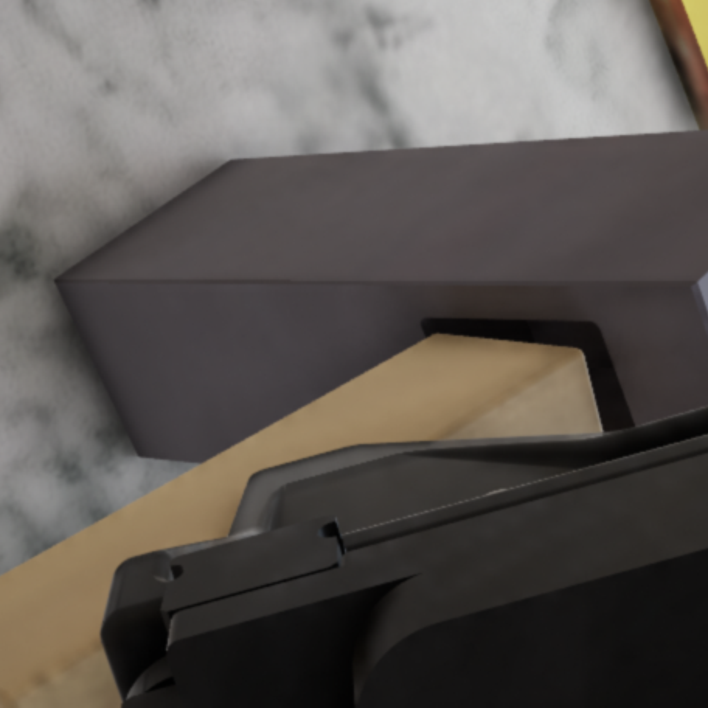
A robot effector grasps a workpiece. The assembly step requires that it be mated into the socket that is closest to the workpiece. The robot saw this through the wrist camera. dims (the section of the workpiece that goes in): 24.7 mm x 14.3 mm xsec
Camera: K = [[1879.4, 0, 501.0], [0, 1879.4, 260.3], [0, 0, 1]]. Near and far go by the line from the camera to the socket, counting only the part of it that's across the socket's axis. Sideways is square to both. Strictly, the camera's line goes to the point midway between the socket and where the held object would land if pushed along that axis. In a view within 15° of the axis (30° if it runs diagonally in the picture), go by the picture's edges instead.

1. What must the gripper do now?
Tilt the workpiece's rear end 9° down in the image, pivoting on its leading end. Move the workpiece 2.0 mm away from the camera. Then guide it straight in.
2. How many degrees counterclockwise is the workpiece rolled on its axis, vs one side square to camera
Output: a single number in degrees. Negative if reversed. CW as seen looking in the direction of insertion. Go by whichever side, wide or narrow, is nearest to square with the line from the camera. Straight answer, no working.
-26
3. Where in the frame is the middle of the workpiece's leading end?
[522, 394]
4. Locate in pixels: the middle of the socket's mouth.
[528, 383]
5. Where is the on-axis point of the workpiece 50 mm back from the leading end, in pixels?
[179, 604]
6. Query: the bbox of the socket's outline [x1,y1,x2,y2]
[417, 317, 644, 452]
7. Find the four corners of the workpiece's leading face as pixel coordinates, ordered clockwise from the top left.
[435, 330], [585, 345], [614, 462], [464, 438]
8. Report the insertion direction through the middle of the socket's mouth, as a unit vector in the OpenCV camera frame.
[0.58, -0.49, 0.65]
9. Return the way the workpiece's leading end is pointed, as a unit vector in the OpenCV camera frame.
[0.68, -0.37, 0.63]
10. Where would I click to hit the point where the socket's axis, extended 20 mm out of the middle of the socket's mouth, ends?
[424, 479]
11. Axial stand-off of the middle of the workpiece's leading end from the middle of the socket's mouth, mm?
3.4 mm
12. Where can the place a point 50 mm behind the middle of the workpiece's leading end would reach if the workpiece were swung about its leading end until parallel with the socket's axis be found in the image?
[229, 669]
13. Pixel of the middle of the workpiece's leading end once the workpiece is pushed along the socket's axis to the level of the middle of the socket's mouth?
[538, 378]
